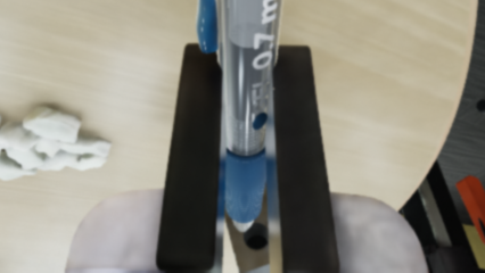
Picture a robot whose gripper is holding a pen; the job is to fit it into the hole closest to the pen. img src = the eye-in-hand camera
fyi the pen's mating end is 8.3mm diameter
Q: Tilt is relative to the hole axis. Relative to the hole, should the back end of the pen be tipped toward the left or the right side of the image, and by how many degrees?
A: Toward the left side, 3 degrees

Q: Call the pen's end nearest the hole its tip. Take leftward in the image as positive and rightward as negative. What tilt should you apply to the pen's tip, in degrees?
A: -3°

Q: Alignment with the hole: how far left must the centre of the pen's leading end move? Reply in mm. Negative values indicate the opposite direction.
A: -4.2

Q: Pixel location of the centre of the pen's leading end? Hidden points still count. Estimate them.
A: (242, 226)

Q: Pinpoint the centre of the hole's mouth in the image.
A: (256, 235)

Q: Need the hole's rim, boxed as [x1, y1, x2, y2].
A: [243, 222, 269, 249]

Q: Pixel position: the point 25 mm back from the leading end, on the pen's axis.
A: (243, 196)

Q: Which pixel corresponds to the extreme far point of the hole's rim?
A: (254, 222)

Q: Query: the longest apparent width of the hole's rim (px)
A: 27

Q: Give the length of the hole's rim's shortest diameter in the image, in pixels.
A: 26

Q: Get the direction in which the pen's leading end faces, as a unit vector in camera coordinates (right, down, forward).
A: [-0.01, 0.66, 0.75]

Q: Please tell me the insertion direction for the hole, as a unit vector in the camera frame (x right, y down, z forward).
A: [0.05, 0.66, 0.75]

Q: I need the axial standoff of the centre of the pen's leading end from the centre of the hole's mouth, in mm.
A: 12.4

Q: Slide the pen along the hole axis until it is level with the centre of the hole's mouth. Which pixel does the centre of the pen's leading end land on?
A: (244, 238)

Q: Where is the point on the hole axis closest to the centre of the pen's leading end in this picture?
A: (255, 223)

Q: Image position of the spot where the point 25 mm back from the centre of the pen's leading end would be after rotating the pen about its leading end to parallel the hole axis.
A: (237, 195)
